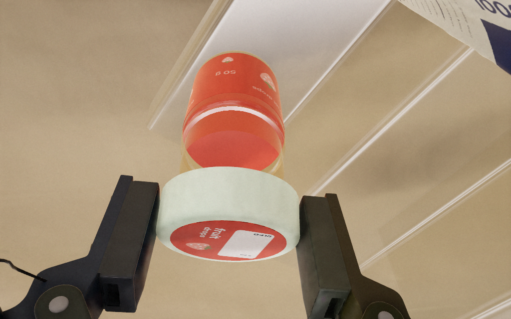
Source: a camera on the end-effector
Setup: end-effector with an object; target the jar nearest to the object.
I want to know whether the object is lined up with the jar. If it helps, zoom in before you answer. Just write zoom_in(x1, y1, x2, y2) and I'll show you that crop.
zoom_in(100, 79, 340, 319)
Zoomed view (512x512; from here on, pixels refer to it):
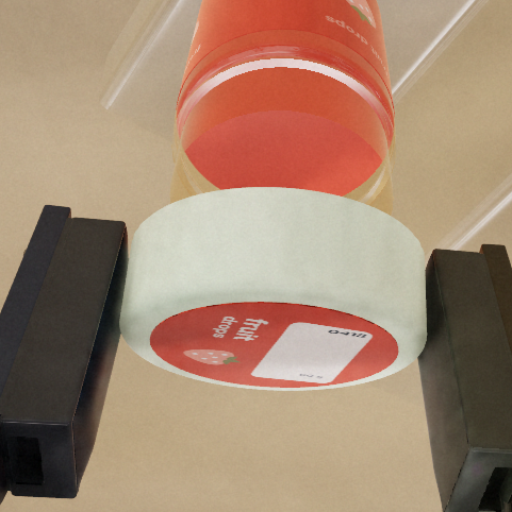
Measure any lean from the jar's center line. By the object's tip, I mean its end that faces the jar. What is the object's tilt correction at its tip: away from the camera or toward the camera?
The tip needs 20° away from the camera.
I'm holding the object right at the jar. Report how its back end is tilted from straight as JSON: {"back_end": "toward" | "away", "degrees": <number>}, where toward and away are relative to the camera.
{"back_end": "away", "degrees": 20}
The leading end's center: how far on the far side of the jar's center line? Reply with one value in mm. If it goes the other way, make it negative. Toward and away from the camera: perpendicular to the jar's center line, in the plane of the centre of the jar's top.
-2.4
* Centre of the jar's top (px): x=282, y=203
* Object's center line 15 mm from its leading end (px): x=274, y=334
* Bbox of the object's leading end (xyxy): [132, 185, 424, 313]
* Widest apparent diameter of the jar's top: 223 px
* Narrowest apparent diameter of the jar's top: 170 px
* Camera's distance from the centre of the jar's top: 16.9 cm
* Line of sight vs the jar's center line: 40°
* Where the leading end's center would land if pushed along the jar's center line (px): x=283, y=195
